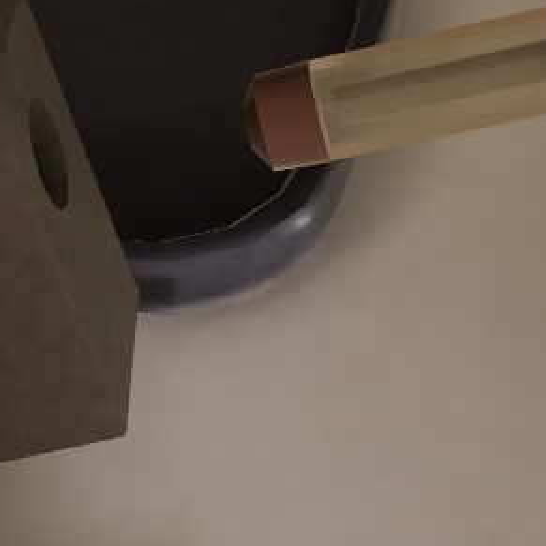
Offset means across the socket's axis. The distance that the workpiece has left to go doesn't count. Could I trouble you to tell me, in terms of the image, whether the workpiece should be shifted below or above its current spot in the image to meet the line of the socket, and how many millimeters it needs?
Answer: Above, 2.8 mm
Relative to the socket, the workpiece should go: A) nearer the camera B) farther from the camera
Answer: A
